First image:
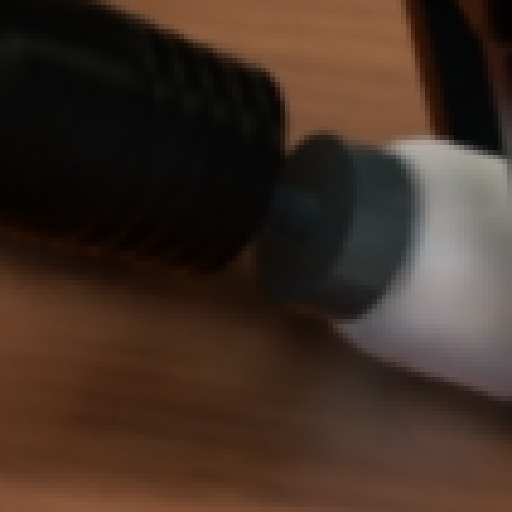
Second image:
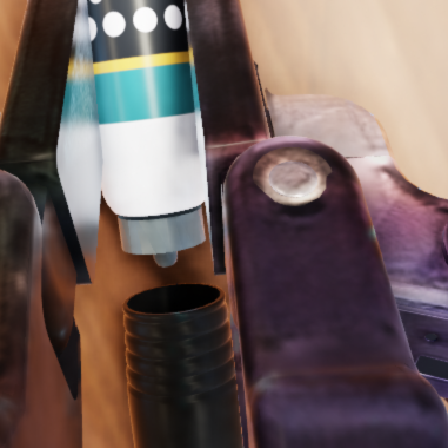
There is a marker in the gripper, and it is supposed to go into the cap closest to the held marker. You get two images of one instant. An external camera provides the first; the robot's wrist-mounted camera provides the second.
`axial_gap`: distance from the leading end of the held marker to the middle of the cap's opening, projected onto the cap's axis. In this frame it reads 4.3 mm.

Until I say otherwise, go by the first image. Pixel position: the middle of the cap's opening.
(224, 171)
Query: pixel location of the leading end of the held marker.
(261, 205)
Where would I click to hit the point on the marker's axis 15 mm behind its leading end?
(433, 258)
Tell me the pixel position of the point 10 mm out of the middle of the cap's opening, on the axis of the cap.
(340, 209)
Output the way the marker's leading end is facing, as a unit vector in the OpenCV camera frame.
[-0.84, -0.25, -0.48]
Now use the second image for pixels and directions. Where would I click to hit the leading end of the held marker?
(167, 267)
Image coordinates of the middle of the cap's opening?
(173, 297)
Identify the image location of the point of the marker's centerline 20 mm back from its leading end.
(149, 136)
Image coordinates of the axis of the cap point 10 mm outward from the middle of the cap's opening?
(165, 232)
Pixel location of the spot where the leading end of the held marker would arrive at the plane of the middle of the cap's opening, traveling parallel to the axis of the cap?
(170, 294)
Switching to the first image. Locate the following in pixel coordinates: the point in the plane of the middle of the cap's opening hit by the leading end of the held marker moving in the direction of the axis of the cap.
(210, 189)
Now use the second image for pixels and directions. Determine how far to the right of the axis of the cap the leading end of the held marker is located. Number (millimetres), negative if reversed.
-0.4
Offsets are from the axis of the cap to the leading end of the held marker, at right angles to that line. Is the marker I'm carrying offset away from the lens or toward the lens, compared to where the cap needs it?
It's offset away from the lens.
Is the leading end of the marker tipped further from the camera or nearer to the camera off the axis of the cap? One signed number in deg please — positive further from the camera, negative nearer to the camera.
+0.5
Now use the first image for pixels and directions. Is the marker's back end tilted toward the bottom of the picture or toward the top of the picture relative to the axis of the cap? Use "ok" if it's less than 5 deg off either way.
ok
